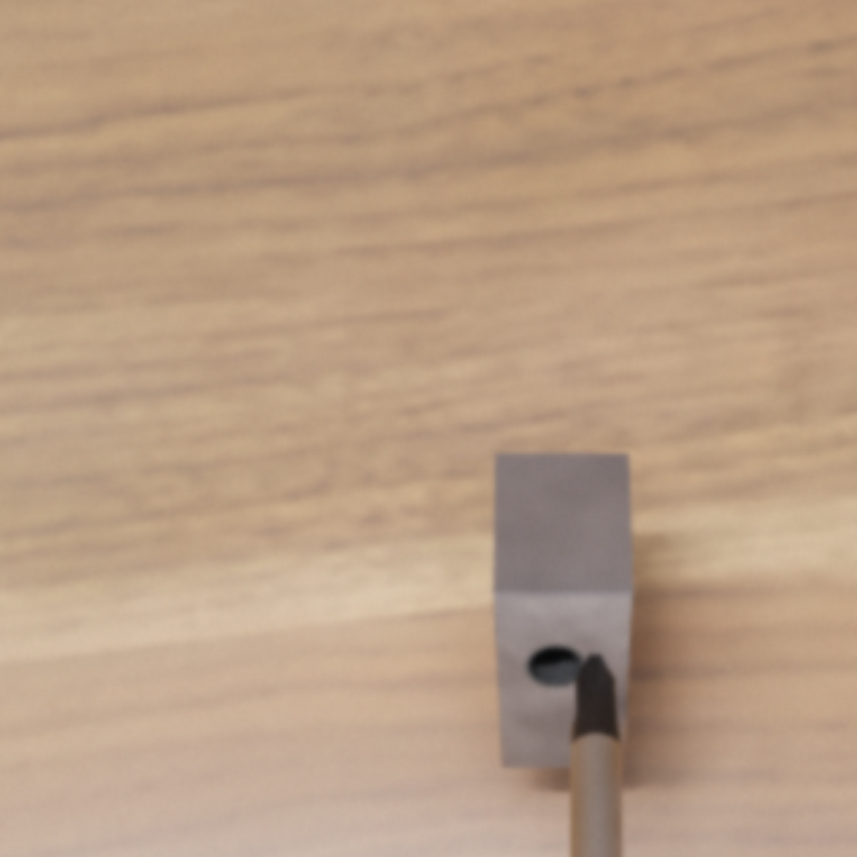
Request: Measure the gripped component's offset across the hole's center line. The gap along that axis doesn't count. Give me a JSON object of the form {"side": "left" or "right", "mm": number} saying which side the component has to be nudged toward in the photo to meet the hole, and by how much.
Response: {"side": "left", "mm": 5}

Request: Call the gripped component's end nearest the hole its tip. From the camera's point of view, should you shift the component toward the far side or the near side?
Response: The far side

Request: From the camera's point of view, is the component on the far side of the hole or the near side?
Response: The near side

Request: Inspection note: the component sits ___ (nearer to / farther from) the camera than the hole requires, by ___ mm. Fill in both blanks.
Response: Nearer to, 7 mm
